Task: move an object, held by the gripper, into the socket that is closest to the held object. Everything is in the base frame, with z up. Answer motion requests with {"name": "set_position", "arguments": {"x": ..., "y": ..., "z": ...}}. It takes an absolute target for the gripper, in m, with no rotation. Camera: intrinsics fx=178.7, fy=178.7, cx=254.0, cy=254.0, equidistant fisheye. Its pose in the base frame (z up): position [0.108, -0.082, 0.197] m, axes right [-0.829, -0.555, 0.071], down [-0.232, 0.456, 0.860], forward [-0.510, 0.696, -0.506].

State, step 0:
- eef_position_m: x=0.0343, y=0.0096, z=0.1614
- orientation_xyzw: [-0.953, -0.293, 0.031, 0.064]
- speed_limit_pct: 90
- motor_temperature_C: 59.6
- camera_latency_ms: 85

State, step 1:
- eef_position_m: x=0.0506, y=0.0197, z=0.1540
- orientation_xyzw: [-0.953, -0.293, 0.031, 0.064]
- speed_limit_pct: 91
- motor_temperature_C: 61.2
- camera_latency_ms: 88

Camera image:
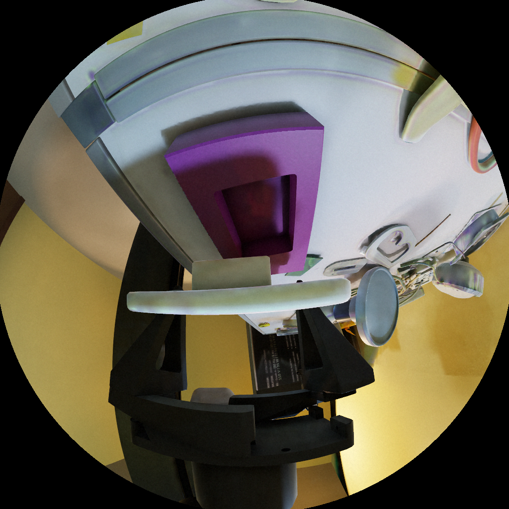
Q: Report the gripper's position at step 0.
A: x=0.0343, y=0.0096, z=0.1614
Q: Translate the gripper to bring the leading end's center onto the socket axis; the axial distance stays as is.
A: {"name": "set_position", "arguments": {"x": 0.0478, "y": -0.0044, "z": 0.1540}}
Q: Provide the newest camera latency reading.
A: 88 ms
